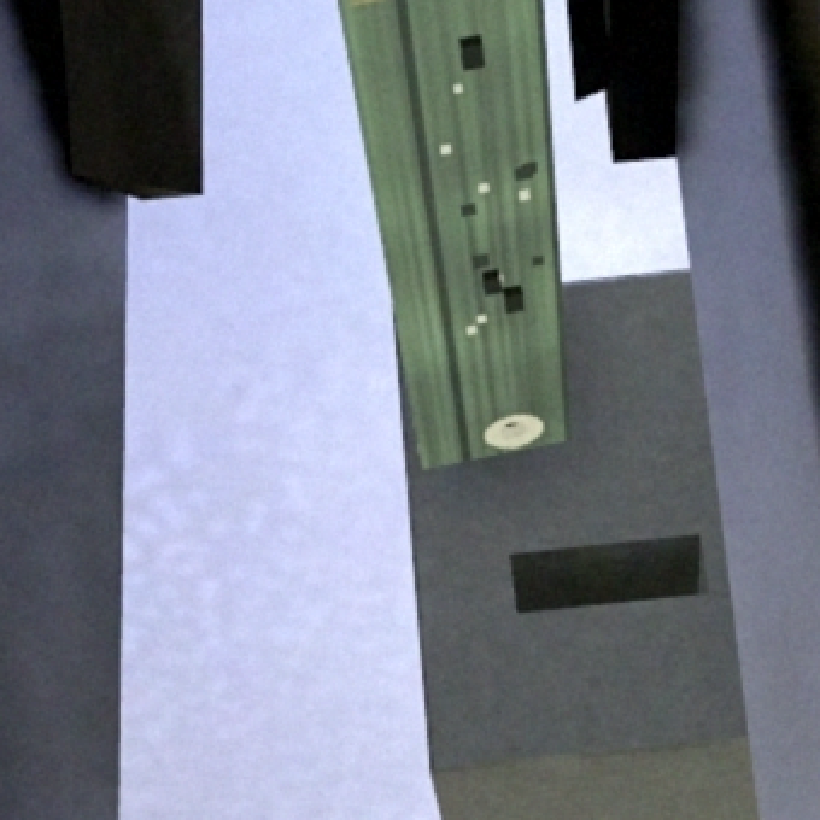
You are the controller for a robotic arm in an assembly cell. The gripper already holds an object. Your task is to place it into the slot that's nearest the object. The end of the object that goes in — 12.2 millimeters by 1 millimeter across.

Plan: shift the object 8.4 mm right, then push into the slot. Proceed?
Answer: Not yet. Twist the object 6 deg clockwise, as seen from its back end. Then make that move, and push it straight in.
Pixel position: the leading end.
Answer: (495,449)
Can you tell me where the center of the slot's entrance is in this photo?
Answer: (608,573)
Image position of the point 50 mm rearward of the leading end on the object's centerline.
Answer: (449,66)
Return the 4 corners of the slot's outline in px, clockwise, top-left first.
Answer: (508,554), (700,533), (709,593), (515,613)
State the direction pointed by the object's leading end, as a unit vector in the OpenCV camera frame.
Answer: [0.11, 0.49, 0.86]
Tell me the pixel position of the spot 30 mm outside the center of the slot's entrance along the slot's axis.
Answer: (599,405)
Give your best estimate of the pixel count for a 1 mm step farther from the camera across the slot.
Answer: 10.2
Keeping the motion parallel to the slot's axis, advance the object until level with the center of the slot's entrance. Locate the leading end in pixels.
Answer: (512,577)
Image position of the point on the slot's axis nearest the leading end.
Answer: (601,445)
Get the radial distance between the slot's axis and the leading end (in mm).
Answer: 8.5 mm
